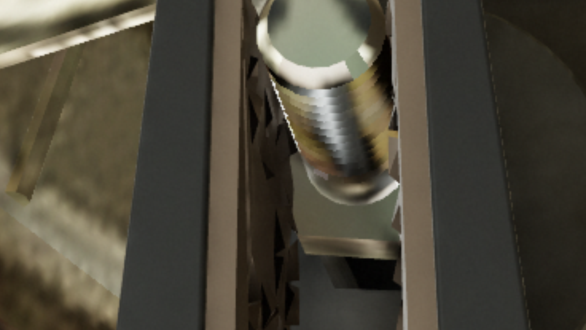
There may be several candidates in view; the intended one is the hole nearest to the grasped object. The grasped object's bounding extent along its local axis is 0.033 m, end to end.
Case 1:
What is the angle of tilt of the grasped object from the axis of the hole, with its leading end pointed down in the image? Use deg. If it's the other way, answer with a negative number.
4.4
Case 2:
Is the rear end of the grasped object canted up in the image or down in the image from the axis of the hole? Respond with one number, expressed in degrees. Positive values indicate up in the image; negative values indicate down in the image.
4.4
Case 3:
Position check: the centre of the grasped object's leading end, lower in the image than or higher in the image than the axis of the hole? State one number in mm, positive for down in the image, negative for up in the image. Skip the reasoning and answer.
0
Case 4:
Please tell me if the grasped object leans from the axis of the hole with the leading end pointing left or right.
Left
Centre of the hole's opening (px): (390, 204)
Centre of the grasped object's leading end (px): (364, 180)
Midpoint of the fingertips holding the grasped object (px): (337, 51)
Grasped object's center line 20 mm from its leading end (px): (339, 95)
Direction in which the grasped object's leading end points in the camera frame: [0.06, 0.40, 0.92]
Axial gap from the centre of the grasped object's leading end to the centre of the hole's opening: 8 mm
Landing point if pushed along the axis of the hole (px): (381, 202)
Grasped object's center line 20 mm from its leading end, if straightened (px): (311, 113)
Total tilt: 8.1 deg
